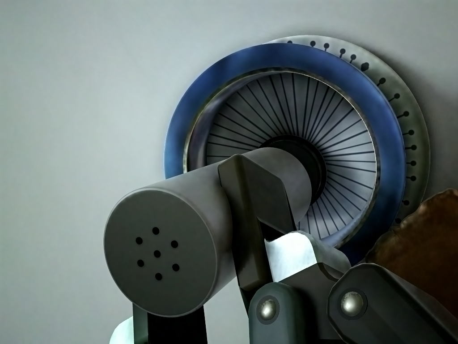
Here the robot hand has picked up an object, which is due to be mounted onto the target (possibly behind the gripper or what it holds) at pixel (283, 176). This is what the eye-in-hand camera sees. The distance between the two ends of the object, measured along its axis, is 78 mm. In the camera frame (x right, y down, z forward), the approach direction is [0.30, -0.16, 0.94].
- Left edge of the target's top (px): [249, 174]
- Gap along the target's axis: 25.3 mm
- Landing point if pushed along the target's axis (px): [283, 177]

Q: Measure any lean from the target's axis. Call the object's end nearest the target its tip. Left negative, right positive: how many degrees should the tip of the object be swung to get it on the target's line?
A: -6°

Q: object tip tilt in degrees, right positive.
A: 6
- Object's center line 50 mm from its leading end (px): [210, 223]

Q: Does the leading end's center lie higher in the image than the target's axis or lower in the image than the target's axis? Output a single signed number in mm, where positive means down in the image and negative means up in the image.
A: 0.5
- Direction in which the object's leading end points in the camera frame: [0.41, -0.16, 0.90]
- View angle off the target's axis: 15 deg
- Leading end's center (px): [270, 189]
